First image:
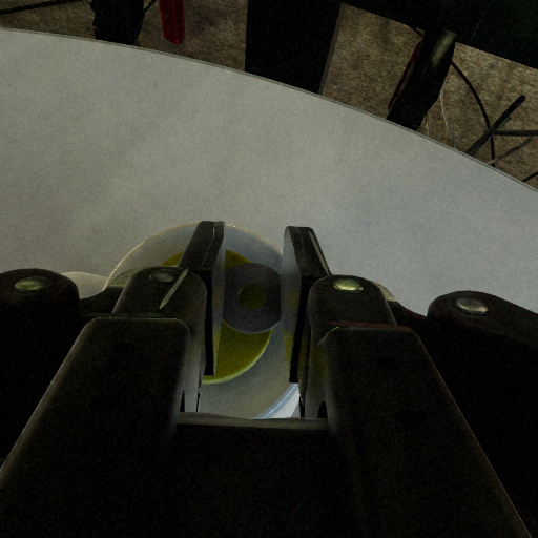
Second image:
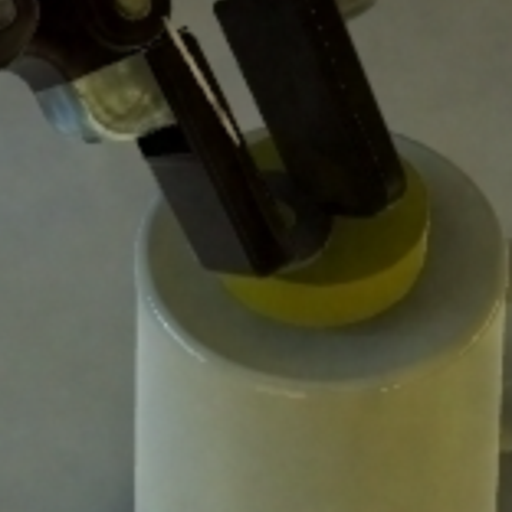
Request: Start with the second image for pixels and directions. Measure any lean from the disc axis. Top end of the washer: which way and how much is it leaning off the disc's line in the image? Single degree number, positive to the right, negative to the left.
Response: 4.5°
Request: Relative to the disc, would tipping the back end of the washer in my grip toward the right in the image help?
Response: No
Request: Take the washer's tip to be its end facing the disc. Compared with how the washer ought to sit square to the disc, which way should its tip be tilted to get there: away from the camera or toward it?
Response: Toward it
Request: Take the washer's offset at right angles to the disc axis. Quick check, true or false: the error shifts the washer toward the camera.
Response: True
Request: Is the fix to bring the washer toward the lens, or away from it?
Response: Away from the lens, 9.2 mm.
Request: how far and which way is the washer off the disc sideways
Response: 7.4 mm left
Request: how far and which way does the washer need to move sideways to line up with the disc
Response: 7.4 mm right
